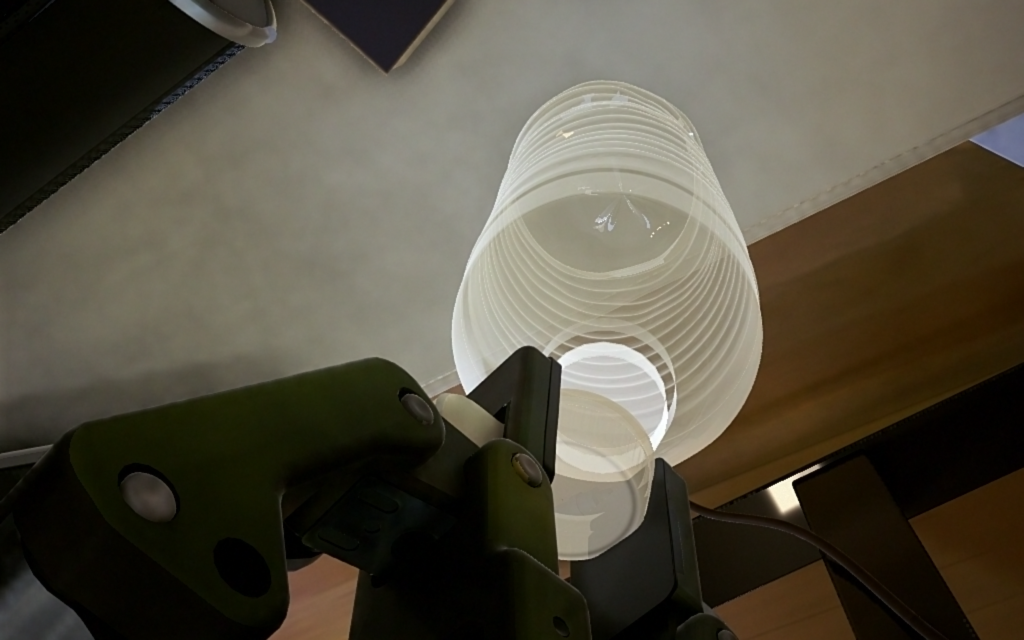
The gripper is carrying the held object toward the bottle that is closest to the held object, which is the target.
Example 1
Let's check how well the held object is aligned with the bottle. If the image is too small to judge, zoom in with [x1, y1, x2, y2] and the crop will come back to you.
[420, 320, 700, 600]
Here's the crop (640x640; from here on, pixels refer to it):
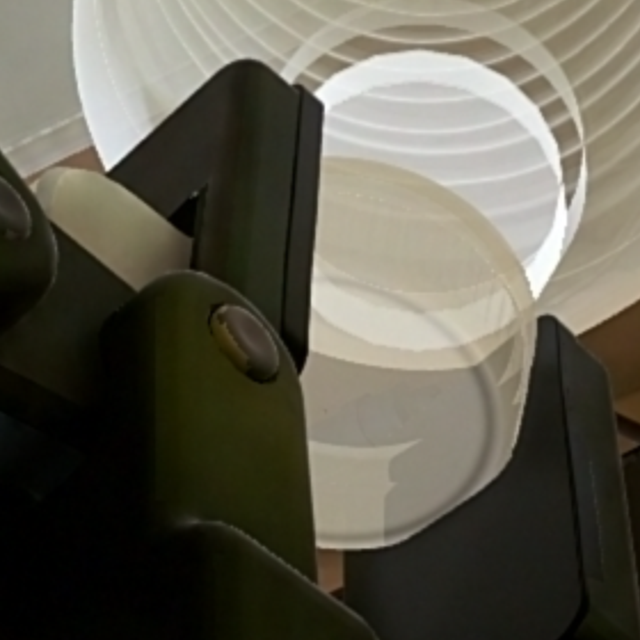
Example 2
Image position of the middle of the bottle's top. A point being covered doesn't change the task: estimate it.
(418, 218)
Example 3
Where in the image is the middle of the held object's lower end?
(346, 312)
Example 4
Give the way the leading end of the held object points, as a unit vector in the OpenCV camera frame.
[0.17, -0.51, 0.85]
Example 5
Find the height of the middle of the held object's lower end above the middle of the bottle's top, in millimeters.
4.8 mm
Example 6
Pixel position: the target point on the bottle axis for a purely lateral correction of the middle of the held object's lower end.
(417, 244)
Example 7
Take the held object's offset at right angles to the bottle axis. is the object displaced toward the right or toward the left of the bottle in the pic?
toward the left
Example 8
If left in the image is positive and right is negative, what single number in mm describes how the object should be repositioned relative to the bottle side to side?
-4.9 mm
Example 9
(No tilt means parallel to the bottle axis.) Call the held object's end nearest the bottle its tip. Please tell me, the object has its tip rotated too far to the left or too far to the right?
Too far to the right.
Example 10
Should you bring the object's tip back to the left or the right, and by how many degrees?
The left, 5°
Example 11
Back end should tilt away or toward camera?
toward
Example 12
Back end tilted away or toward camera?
away
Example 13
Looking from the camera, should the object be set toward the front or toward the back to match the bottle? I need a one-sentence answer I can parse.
It should be set toward the front.
